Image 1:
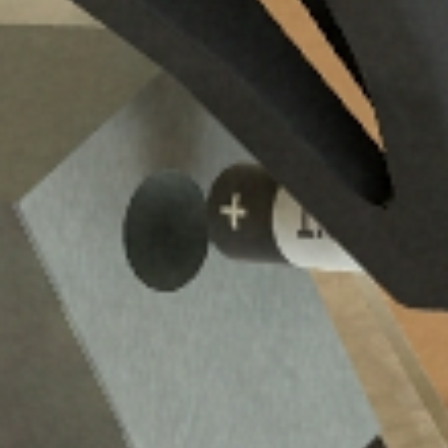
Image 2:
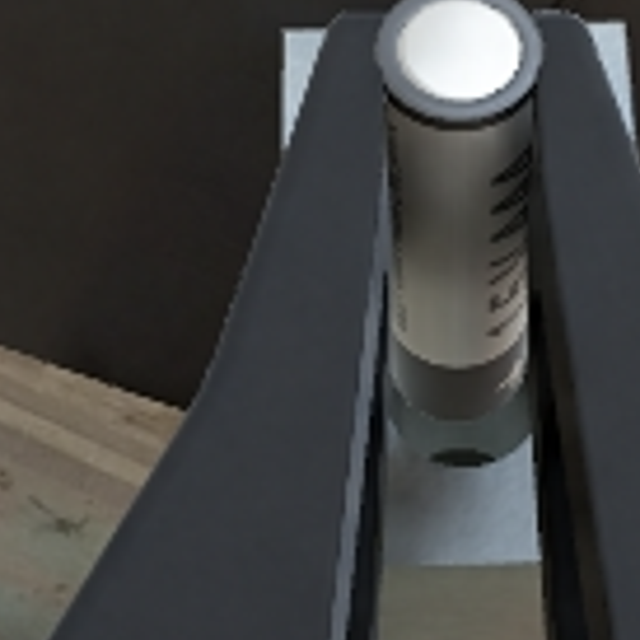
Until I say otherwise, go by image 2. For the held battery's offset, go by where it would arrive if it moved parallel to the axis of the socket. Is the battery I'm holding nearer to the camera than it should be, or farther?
It's nearer than it should be.

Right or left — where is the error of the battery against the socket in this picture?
Left

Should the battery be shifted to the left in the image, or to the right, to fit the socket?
It should be shifted to the right.

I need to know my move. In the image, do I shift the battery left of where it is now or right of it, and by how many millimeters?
Right of it, 0.6 mm
